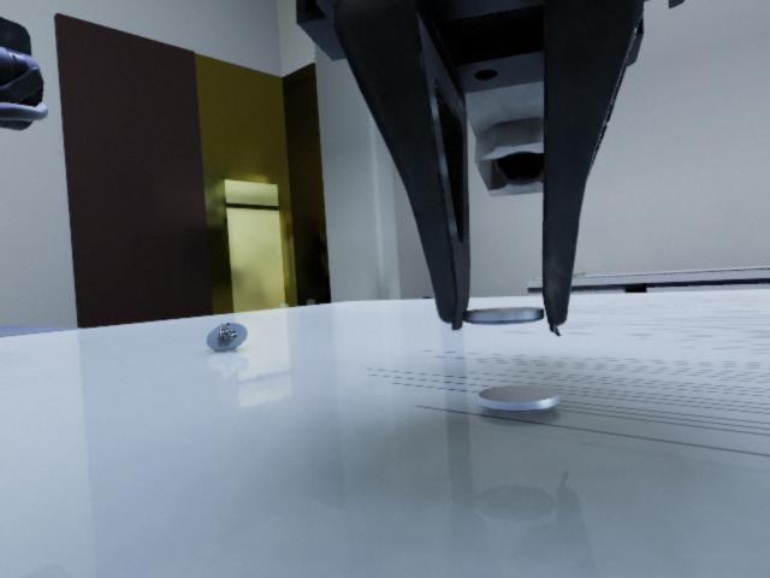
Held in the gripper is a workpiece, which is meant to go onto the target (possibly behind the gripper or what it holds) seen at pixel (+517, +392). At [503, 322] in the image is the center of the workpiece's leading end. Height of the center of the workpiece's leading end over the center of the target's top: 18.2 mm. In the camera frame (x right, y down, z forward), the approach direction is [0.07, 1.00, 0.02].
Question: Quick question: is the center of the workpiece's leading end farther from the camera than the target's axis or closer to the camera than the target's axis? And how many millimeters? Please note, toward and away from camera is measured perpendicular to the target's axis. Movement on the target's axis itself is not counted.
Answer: Closer, 2.0 mm

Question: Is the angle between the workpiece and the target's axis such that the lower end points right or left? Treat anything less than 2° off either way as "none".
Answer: none

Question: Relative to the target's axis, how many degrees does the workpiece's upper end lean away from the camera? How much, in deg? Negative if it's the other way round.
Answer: 1
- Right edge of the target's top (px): [559, 392]
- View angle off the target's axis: 78°
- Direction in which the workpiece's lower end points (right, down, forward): [0.05, 1.00, 0.01]
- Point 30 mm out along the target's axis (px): [510, 274]
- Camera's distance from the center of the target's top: 14.5 cm
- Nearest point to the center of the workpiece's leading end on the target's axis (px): [513, 321]
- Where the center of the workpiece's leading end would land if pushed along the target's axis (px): [507, 394]
